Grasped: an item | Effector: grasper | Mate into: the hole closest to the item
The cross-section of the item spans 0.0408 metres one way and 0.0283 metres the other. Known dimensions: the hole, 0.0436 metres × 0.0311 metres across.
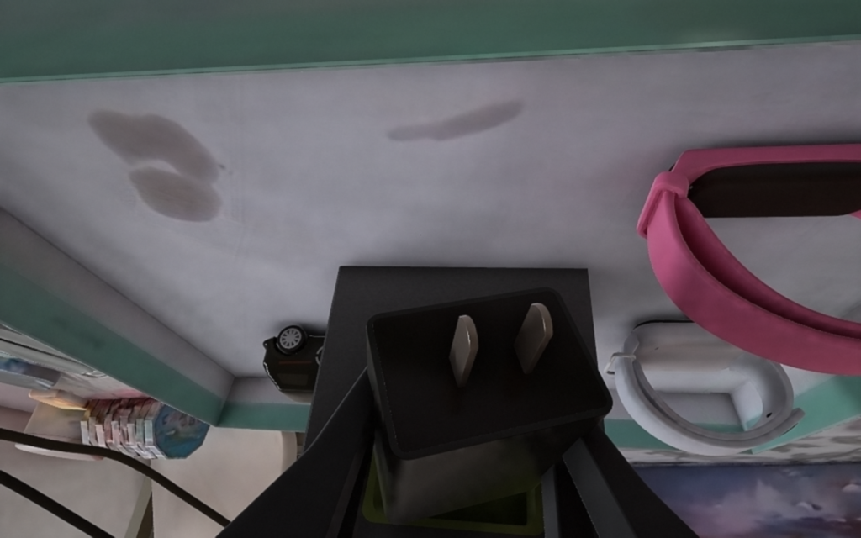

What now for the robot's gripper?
Tilt the item's rear end 11° left and 7° down in the image, pivoting on its leading end. Roll it 19° clockwise, as seen from its rear end. Then slide it straight in.
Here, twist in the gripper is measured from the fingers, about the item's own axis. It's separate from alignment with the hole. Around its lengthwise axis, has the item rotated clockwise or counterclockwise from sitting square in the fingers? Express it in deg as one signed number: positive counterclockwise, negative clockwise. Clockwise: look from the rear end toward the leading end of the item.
19
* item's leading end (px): (451, 451)
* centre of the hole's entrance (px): (454, 457)
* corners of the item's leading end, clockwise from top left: (367, 416), (504, 388), (541, 488), (387, 528)
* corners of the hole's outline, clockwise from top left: (385, 398), (532, 406), (536, 526), (371, 513)
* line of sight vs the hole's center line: 10°
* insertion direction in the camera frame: [0.10, 0.52, 0.85]
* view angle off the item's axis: 19°
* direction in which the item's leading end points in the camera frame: [-0.09, 0.62, 0.78]
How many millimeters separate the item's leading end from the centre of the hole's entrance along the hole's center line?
Unclear from nearly end-on: roughly 2 to 17 mm. A look from the side would settle it.
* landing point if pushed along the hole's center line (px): (453, 456)
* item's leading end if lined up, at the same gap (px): (453, 452)
